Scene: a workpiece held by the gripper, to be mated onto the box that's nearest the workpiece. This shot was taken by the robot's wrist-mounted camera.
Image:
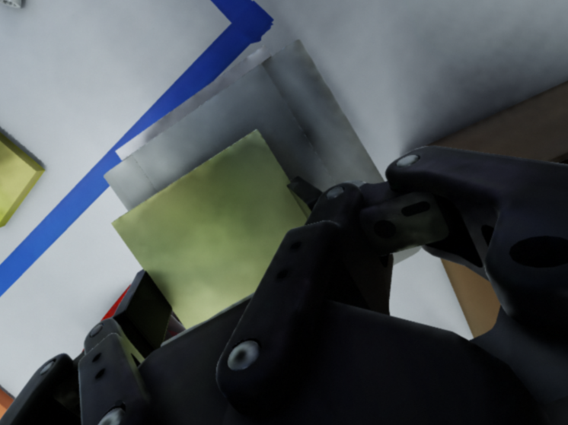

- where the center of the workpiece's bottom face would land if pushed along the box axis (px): [229, 239]
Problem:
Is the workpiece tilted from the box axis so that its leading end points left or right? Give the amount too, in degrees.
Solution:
0°
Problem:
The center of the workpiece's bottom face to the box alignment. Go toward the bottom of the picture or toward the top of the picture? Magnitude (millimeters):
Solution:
15.8 mm up
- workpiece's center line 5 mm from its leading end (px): [228, 246]
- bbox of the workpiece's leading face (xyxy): [119, 127, 343, 341]
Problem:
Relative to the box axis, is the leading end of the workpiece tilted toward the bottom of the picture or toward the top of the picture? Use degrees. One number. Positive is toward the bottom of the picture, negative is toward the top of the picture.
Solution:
0
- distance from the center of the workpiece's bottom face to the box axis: 19.9 mm
